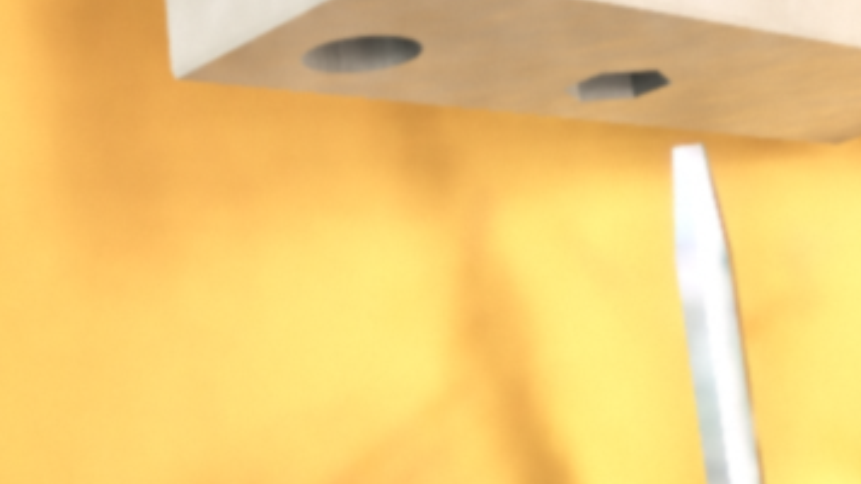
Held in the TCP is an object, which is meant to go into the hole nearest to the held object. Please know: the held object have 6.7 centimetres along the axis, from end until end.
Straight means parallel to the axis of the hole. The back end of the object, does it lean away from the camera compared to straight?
Yes
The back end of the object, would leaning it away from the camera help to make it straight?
No
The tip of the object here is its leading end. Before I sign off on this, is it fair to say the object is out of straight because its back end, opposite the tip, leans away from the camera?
Yes
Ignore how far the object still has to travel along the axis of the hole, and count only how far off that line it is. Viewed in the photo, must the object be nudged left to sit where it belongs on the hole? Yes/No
Yes
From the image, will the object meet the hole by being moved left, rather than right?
Yes
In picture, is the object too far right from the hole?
Yes
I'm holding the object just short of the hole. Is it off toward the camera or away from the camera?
It's off toward the camera.
